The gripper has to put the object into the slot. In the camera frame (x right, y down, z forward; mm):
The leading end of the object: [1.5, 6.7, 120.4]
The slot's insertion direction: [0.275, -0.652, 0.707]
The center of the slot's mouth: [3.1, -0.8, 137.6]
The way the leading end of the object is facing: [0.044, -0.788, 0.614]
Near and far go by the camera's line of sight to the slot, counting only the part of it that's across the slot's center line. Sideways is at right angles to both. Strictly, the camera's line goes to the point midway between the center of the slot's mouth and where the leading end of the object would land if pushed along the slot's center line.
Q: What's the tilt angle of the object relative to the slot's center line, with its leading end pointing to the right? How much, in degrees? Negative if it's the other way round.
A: -15
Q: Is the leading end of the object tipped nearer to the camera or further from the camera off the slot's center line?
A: nearer
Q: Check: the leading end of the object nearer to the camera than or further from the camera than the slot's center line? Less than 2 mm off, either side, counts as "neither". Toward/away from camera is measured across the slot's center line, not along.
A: nearer
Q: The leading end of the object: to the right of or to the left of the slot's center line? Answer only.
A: right
